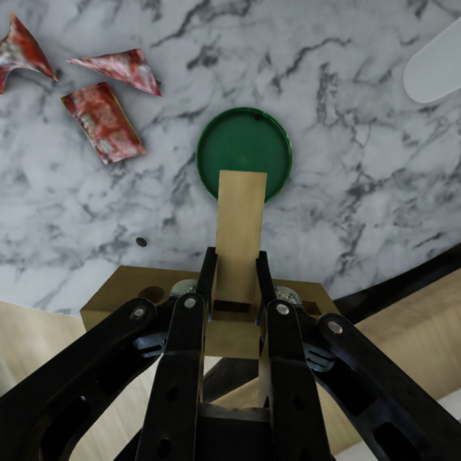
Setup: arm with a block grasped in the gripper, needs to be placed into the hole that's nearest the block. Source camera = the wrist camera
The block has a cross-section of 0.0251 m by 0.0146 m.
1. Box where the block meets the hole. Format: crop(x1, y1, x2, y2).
crop(150, 130, 370, 350)
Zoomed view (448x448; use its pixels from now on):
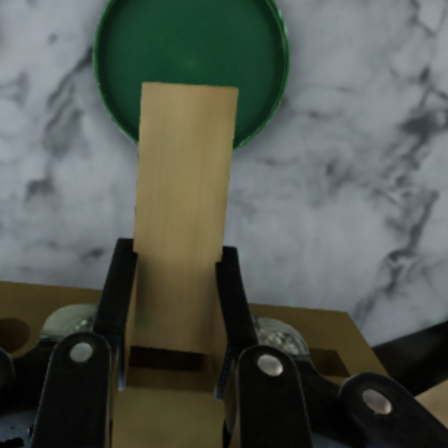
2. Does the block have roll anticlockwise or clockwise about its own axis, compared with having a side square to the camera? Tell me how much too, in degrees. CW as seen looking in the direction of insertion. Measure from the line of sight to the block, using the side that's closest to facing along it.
2° clockwise
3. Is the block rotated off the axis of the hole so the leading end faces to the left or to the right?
Right
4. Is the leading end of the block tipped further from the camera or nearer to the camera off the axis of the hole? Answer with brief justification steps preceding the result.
If it were straight, the block would be seen about 46° from end-on
It's seen about 60° from end-on
Its back end leans 60 - 46 = 14° further from the camera, so its leading end points nearer to the camera
Answer: Nearer
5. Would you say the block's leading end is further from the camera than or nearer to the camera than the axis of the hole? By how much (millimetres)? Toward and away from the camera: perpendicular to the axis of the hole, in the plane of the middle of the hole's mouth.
0.6 mm further
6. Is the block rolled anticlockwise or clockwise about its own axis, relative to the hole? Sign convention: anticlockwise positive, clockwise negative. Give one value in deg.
-7
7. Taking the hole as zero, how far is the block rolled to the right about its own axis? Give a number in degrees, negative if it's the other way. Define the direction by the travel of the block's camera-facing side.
-7
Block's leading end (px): x=170, y=337
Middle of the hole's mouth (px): x=169, y=349
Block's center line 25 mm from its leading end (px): x=176, y=261
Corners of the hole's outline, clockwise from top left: x=129, y=327, x=207, y=334, x=213, y=373, x=125, y=366
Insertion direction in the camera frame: [-0.12, 0.90, 0.42]
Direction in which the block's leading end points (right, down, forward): [-0.07, 0.98, 0.18]
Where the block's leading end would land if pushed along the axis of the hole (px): x=169, y=347
